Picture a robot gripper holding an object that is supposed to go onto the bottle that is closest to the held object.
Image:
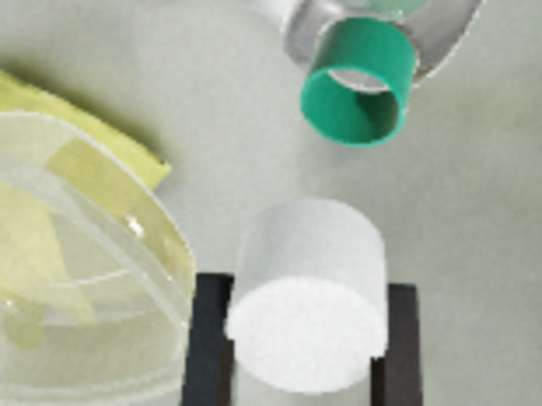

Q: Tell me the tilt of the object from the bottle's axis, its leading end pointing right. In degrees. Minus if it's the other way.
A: -7

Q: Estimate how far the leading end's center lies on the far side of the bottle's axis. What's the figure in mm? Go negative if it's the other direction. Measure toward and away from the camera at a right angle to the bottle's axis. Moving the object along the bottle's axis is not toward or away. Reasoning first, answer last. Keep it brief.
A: Leading end at (312, 253), bottle at (351, 108)
Gap along the axis ≈ 31.4 mm
Pushed straight on, it lands at (348, 124)
Its miss has a component of 16.8 px farther from the camera
Scale that way ≈ 3.85 px/mm
Offset = 16.8 / 3.85 = 4.4 mm
So: 4.4

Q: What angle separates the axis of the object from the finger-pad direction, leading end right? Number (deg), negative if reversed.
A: 2

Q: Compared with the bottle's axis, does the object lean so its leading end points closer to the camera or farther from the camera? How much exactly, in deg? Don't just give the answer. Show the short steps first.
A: If it were straight, the object would be seen about 53° from end-on
It's seen about 42° from end-on
Its back end leans 53 - 42 = 11° closer to the camera, so its leading end points farther from the camera
So: 11 degrees farther
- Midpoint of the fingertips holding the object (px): (305, 297)
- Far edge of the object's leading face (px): (299, 304)
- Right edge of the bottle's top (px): (404, 123)
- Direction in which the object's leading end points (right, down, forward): [0.09, -0.49, 0.87]
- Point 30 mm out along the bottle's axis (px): (316, 230)
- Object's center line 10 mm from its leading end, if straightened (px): (297, 305)
